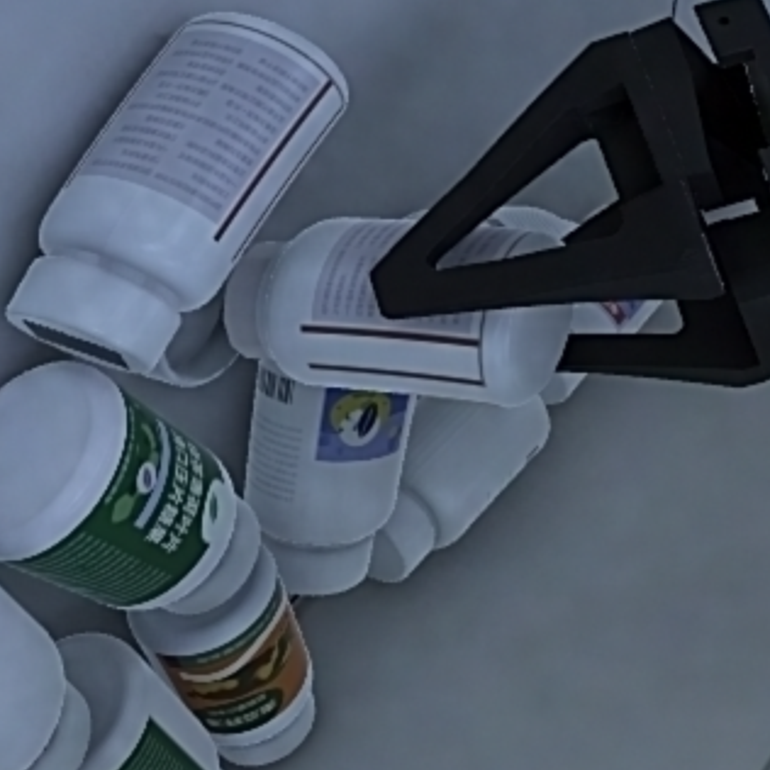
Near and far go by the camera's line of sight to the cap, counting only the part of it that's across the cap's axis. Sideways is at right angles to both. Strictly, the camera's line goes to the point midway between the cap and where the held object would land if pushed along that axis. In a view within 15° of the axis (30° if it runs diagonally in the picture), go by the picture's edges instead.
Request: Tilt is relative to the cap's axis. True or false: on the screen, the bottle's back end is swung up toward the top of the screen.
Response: True
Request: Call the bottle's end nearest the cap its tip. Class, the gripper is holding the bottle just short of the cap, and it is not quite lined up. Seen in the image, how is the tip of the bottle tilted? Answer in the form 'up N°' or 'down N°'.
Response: down 11°
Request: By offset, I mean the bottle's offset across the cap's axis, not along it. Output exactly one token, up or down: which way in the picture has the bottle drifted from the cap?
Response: up
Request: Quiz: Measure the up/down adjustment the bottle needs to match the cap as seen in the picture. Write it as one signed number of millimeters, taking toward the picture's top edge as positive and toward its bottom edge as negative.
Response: -8.8 mm
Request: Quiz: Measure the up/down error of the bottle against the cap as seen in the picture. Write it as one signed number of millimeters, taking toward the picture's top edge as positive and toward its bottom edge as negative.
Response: +8.8 mm
